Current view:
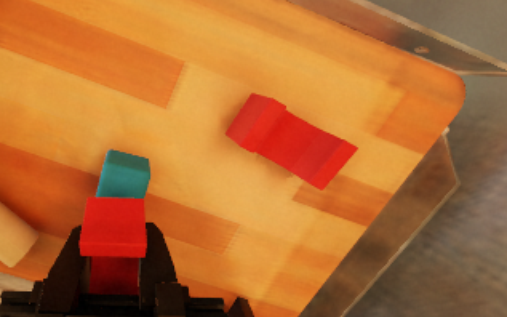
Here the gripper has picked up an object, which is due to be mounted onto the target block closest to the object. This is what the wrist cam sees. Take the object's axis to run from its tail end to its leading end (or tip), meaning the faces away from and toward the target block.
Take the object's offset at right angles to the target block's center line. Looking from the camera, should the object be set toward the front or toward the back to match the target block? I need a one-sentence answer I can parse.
It should be set toward the front.
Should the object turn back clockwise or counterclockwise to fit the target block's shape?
clockwise
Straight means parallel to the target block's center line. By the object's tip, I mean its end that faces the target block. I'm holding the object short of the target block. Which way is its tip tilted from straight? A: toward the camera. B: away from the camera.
A
